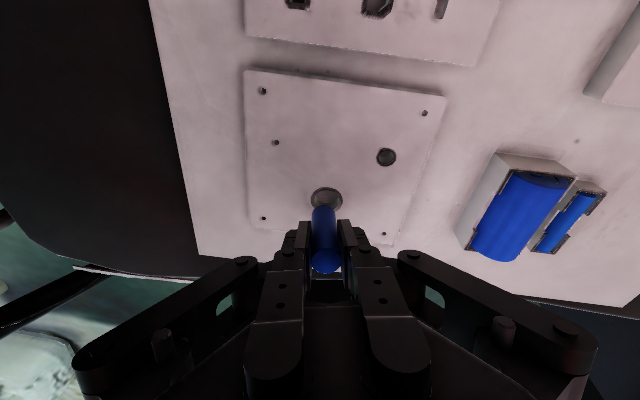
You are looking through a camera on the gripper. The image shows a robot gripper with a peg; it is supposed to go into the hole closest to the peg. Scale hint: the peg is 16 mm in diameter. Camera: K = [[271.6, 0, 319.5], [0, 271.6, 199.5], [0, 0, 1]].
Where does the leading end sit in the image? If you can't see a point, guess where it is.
(323, 215)
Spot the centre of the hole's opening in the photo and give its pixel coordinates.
(326, 200)
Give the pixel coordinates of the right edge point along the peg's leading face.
(335, 215)
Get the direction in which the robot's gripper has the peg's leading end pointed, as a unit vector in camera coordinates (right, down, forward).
[-0.02, -0.42, 0.91]
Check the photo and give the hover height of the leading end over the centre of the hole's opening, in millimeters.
10.7 mm
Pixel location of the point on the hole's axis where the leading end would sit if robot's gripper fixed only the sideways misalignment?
(326, 209)
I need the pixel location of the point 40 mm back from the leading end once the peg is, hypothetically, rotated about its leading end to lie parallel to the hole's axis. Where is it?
(319, 260)
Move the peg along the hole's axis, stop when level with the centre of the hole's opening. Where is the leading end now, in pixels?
(324, 206)
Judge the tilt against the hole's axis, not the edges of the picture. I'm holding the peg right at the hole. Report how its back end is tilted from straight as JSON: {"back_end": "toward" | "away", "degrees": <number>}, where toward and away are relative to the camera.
{"back_end": "toward", "degrees": 10}
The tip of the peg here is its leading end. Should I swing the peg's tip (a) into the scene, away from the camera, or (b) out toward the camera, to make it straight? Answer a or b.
b
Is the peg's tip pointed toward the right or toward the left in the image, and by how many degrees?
Toward the left, 4°
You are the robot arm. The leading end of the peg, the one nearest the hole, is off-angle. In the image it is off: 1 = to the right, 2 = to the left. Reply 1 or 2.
2
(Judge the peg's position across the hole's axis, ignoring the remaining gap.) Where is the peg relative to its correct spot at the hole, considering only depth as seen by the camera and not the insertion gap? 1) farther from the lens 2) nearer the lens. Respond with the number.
1
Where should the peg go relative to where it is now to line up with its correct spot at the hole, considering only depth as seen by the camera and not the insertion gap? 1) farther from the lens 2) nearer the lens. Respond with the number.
2
